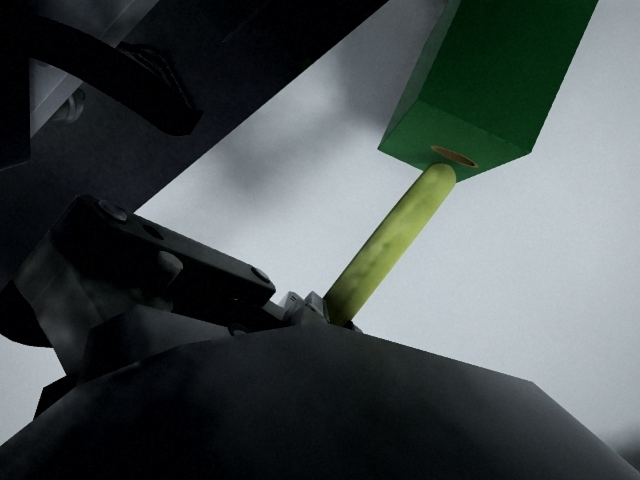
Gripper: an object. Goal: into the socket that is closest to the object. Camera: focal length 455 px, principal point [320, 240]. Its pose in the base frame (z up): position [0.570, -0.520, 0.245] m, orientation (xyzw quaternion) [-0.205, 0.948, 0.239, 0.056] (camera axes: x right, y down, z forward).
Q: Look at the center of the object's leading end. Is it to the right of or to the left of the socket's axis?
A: Left
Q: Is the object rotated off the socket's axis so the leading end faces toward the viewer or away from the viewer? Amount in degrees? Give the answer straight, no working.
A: Away, 5°
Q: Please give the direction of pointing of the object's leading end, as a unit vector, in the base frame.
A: [-0.24, -0.82, -0.52]
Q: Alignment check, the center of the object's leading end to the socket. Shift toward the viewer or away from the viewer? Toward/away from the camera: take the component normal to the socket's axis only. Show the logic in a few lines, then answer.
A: Leading end at [447, 168], socket at [454, 156]
Gap along the axis ≈ 2.9 mm
Pushed straight in, it lands at [450, 161]
Its miss has a component of 5.5 px away from the viewer
Scale that way ≈ 0.8 px/mm
Offset = 5.5 / 0.8 = 6.9 mm
Answer: Toward
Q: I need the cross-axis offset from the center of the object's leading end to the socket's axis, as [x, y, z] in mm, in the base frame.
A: [0.6, -3.4, 5.9]
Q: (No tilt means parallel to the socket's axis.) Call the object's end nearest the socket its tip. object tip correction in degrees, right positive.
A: -13
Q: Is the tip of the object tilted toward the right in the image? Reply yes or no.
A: yes
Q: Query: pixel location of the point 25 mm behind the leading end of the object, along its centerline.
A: [408, 218]
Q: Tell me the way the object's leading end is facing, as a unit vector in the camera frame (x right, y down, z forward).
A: [0.62, -0.78, 0.07]
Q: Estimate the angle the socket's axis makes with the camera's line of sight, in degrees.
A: 73°
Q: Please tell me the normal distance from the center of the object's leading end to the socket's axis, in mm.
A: 6.9 mm
